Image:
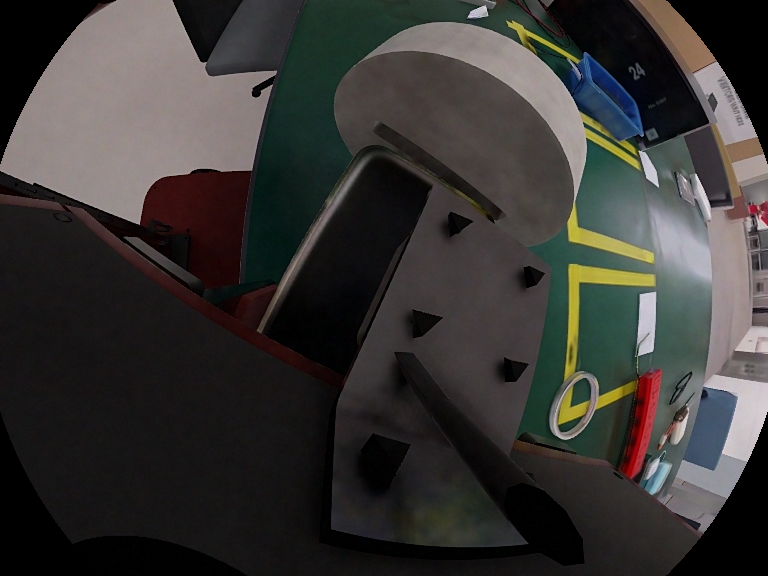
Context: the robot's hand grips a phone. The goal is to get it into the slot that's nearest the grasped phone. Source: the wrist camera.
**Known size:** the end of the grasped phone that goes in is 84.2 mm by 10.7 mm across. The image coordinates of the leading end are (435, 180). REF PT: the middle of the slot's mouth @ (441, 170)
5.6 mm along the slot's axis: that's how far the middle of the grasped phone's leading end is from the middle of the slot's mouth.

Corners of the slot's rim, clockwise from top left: (375, 119), (508, 216), (495, 221), (371, 132)
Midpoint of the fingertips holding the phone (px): (348, 349)
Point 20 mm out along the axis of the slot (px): (423, 197)
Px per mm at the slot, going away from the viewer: 1.0
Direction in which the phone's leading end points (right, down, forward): [0.45, -0.89, 0.13]
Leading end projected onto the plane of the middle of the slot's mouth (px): (440, 172)
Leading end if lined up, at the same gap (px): (436, 177)
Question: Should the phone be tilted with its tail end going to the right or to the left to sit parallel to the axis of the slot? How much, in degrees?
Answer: Left, 5°
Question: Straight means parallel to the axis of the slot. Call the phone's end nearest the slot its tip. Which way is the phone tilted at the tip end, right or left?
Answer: Left
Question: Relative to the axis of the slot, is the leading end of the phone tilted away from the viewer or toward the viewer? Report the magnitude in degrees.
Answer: Away, 1°
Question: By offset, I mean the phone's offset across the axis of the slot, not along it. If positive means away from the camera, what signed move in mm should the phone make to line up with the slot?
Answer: -2 mm
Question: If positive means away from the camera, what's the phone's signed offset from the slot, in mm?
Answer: +2 mm
